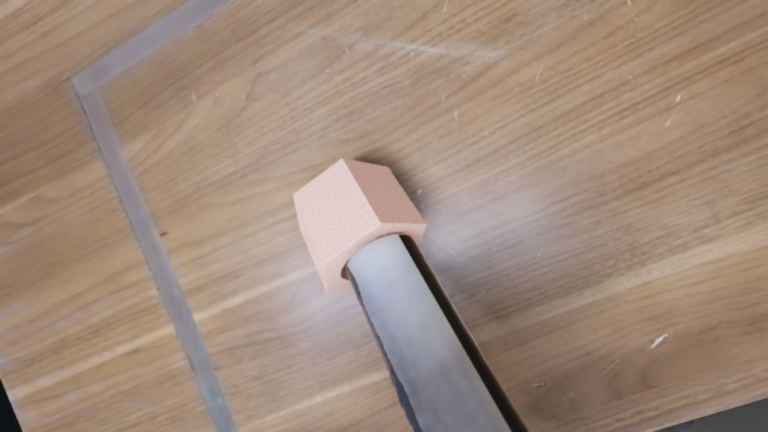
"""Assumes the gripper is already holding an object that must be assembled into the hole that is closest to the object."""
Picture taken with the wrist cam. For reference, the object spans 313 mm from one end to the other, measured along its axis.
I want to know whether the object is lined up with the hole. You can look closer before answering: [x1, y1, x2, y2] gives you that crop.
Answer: [250, 110, 550, 410]
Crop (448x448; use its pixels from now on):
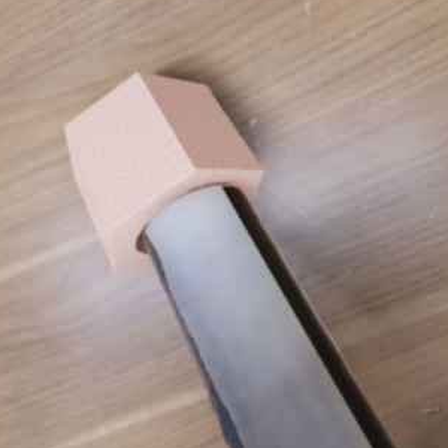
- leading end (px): (194, 216)
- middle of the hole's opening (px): (188, 223)
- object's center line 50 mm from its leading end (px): (250, 326)
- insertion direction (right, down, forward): [-0.45, -0.74, 0.51]
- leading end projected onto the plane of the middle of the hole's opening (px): (192, 213)
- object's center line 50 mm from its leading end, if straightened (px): (254, 324)
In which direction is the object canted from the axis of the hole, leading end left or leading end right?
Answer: right
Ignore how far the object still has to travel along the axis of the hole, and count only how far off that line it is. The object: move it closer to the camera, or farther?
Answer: Farther
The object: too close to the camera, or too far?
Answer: Too close
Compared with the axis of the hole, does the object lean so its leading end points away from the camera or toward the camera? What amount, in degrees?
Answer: 0 degrees
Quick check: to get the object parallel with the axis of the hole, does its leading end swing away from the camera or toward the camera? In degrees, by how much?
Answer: 0 degrees
